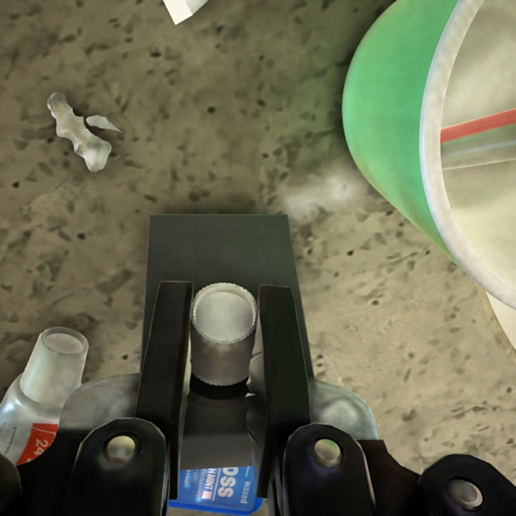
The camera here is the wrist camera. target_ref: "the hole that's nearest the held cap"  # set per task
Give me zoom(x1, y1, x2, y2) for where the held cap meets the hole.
zoom(160, 270, 330, 440)
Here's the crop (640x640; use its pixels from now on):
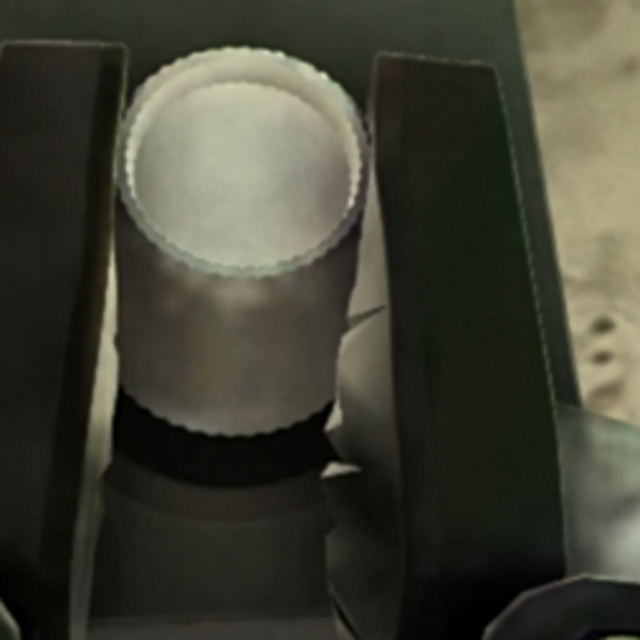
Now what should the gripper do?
Tilt the held cap's tail end 3° to the far side, pivoting on its leading end. Then slide it straight in.
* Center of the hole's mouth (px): (229, 335)
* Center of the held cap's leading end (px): (233, 306)
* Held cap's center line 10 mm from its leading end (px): (240, 227)
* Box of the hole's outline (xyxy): [63, 196, 391, 487]
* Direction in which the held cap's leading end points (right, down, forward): [-0.09, 0.59, 0.80]
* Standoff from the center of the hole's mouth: 3.1 mm
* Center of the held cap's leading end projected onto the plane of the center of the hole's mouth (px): (231, 331)
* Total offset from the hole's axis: 0.3 mm
